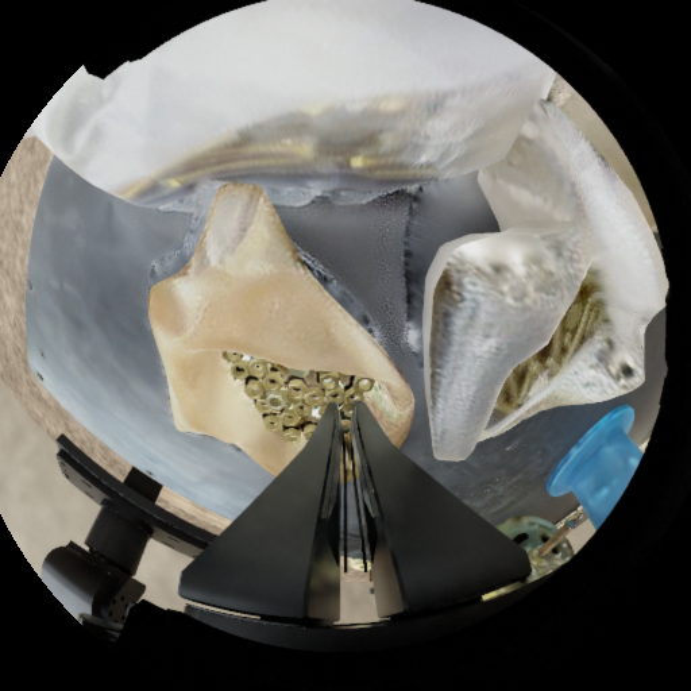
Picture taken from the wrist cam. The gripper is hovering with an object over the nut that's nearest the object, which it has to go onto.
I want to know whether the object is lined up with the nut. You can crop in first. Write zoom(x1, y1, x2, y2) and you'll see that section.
zoom(280, 330, 450, 500)
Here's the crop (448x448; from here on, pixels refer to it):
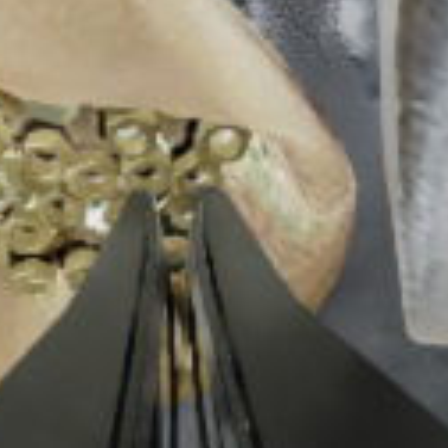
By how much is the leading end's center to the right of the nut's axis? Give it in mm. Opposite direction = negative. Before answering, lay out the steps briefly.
Leading end at [173, 237], nut at [60, 213]
Gap along the axis ≈ 10.9 mm
Pushed straight on, it lands at [171, 192]
Its miss has a component of 109.1 px to the right
Scale that way ≈ 6.05 px/mm
Offset = 109.1 / 6.05 = 18.0 mm
=> +18.0
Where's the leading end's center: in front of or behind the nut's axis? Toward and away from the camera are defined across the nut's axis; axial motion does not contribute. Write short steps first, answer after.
Leading end at [173, 237], nut at [60, 213]
Gap along the axis ≈ 10.9 mm
Pushed straight on, it lands at [171, 192]
Its miss has a component of 28.6 px toward the viewer
Scale that way ≈ 4.65 px/mm
Offset = 28.6 / 4.65 = 6.2 mm
=> in front
